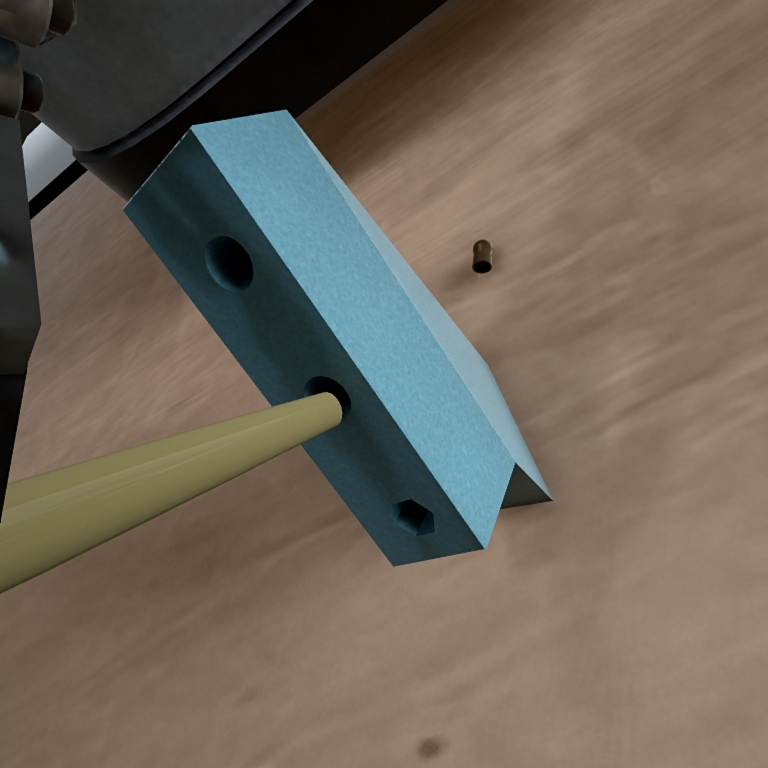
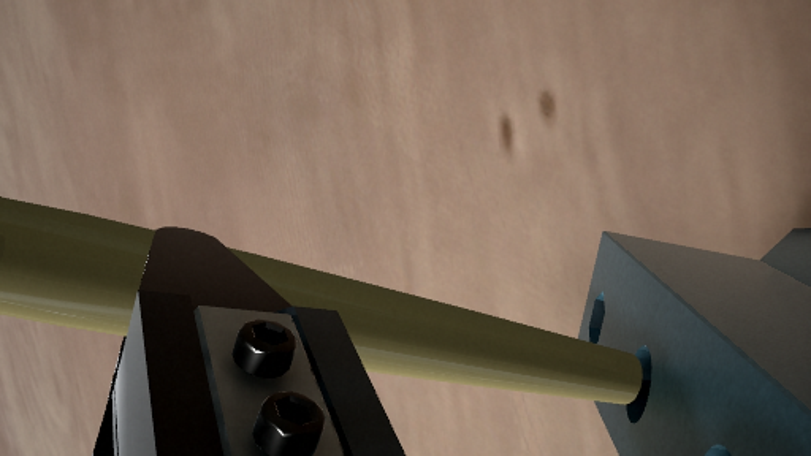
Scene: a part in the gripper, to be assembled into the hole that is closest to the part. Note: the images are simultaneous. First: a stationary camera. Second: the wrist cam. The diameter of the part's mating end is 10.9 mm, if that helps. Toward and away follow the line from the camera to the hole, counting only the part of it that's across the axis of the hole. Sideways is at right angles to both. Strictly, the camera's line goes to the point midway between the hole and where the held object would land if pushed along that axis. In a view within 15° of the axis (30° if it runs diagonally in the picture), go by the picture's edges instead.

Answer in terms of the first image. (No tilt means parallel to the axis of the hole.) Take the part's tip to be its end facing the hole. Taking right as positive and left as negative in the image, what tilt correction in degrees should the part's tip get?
-20°
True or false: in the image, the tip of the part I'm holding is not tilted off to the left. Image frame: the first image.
True
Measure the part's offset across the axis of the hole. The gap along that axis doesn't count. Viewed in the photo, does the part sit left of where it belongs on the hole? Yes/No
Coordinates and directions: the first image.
No
